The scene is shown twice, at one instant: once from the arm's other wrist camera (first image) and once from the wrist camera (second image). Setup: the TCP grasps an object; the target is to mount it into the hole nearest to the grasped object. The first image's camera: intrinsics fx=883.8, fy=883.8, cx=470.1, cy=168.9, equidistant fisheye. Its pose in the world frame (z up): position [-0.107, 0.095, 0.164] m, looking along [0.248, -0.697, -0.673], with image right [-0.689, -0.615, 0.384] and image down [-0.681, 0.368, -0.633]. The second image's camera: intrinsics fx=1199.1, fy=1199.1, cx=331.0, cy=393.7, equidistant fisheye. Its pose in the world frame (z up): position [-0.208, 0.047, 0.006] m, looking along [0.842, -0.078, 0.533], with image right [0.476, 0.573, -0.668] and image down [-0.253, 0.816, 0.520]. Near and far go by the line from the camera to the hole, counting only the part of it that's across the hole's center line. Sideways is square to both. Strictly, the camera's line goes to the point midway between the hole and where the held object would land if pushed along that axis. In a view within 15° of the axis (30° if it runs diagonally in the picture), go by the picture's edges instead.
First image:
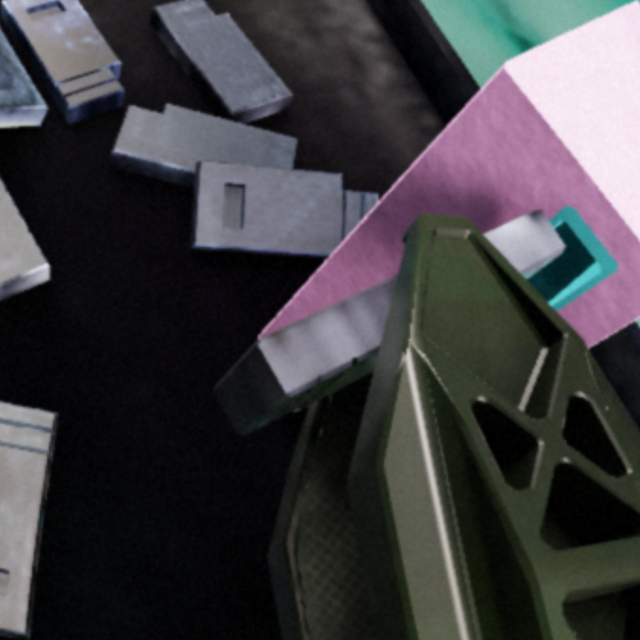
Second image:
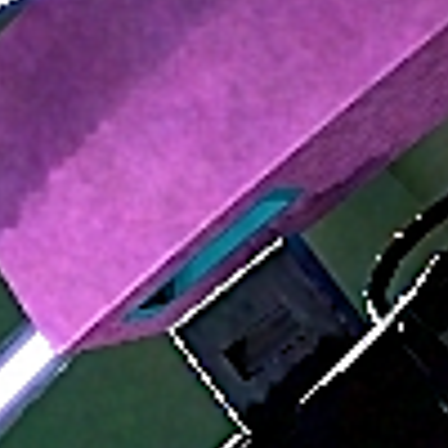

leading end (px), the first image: (511, 261)
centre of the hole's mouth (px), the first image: (536, 279)
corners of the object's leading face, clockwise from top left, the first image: (461, 271), (539, 206), (567, 249), (486, 309)
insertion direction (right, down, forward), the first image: [0.61, -0.37, 0.70]
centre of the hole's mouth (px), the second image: (212, 255)
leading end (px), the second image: (232, 280)
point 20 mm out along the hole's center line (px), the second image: (310, 396)
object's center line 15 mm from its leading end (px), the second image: (307, 380)
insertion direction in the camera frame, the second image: [-0.57, -0.82, 0.08]
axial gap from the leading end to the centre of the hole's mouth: 2.9 mm
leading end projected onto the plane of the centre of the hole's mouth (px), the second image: (218, 260)
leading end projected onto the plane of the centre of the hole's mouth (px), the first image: (524, 251)

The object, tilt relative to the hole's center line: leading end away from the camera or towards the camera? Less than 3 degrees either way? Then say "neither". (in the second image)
towards

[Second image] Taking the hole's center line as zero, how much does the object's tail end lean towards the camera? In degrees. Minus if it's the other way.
-7

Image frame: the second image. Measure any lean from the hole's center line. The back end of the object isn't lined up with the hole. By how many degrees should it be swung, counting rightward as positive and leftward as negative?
-2°

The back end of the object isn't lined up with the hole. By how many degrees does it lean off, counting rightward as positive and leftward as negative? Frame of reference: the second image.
+2°

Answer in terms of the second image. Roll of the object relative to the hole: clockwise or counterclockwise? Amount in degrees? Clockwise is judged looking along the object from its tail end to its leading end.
0 degrees

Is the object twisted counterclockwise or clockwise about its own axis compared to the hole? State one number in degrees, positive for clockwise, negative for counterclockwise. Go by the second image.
0

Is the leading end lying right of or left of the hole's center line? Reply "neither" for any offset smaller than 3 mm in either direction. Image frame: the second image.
neither

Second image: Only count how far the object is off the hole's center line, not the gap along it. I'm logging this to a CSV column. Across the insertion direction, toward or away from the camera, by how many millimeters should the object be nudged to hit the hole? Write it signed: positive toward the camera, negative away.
4.1

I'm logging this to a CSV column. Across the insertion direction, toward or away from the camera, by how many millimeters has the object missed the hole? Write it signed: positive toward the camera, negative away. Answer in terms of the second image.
-4.1

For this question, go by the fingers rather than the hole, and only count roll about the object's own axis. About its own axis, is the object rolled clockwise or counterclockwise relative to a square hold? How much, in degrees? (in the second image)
clockwise, 5 degrees

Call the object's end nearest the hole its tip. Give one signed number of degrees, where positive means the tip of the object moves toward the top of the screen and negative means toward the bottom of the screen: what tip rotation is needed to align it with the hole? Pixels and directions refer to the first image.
7

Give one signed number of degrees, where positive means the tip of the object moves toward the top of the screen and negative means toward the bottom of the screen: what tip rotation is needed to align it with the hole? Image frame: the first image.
7
